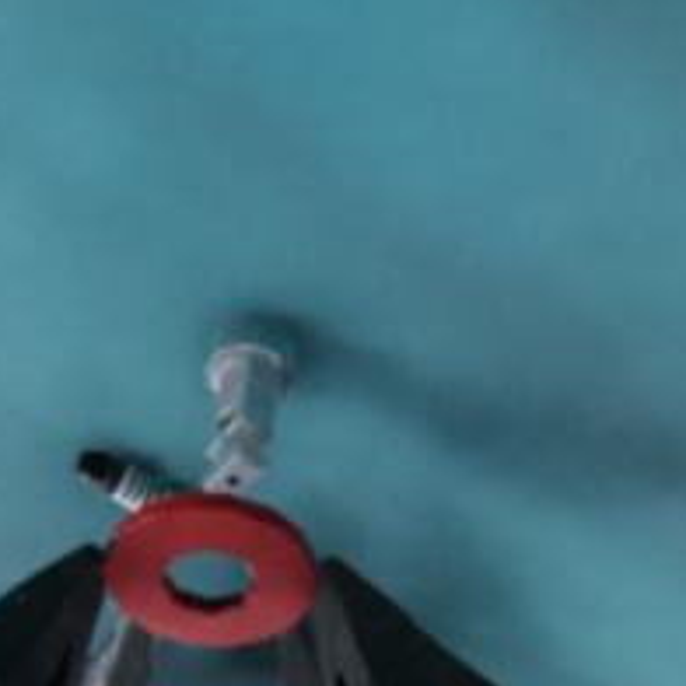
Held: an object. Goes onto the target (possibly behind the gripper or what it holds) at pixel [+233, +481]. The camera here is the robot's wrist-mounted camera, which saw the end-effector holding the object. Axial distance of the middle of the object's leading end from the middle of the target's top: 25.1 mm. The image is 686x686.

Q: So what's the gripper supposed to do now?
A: Tilt the object's rear end 3° left and 3° toward the camera, pivoting on its leading end. Shift the object 2 mm right and 2 mm toward the camera. Then guide it straight on.
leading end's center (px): [210, 566]
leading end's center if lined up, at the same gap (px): [221, 560]
